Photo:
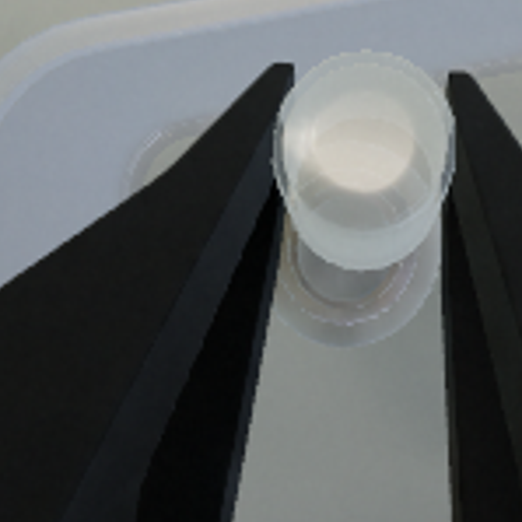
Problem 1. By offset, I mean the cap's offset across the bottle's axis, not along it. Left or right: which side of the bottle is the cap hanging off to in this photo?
right

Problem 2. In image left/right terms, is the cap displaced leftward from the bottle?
No

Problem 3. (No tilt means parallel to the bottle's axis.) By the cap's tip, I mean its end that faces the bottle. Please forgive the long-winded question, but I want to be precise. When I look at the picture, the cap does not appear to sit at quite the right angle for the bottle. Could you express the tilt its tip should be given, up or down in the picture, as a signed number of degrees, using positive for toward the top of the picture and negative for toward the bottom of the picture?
+9°

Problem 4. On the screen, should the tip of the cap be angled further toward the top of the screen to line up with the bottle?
Yes

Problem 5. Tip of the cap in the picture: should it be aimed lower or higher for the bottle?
higher

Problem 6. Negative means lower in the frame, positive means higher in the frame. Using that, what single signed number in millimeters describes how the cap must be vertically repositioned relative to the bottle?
-7.9 mm

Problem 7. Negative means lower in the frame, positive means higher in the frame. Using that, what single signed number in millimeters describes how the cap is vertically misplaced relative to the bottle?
+7.9 mm
